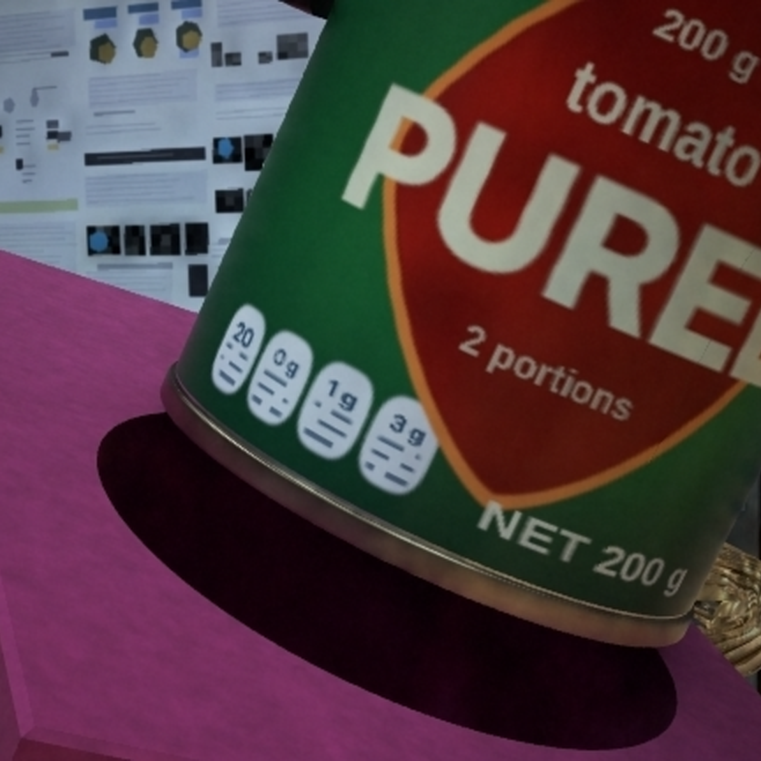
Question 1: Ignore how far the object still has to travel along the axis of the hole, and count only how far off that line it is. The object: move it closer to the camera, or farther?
Closer
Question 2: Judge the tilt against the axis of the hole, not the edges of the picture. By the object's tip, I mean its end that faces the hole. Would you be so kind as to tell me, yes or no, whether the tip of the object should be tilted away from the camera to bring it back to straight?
Yes
